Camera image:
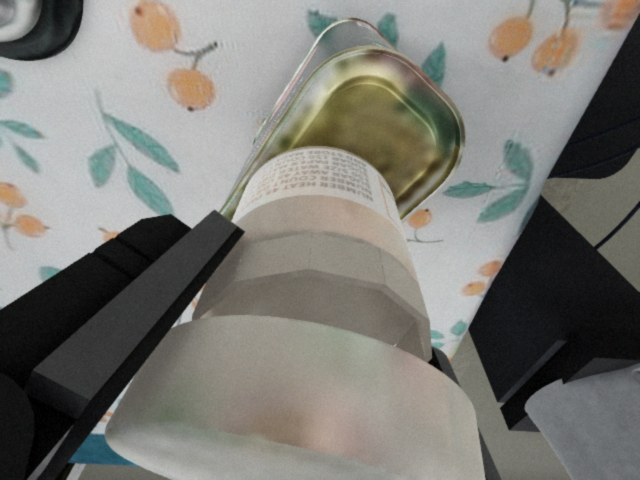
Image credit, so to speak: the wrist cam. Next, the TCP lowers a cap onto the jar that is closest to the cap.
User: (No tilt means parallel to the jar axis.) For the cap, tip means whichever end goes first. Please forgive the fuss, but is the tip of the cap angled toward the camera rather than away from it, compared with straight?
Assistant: Yes
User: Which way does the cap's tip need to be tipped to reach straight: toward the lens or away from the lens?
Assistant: Away from the lens, by 4.5°.
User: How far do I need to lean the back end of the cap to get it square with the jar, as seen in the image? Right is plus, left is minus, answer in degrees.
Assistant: 8.0°
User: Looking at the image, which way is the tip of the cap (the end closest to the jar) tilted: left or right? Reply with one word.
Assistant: right
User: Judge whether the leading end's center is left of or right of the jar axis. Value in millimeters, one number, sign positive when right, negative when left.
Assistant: -1
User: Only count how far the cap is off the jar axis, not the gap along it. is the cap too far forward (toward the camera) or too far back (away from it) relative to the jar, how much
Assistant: too far forward, 1 mm
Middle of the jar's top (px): [310, 354]
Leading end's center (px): [305, 403]
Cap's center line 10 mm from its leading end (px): [291, 471]
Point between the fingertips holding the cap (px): [315, 316]
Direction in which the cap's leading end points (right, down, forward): [0.17, -0.68, 0.72]
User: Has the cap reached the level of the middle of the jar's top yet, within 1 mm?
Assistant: No
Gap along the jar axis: 10 mm
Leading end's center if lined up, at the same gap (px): [307, 405]
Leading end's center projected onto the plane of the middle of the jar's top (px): [308, 353]
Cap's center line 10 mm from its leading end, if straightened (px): [300, 471]
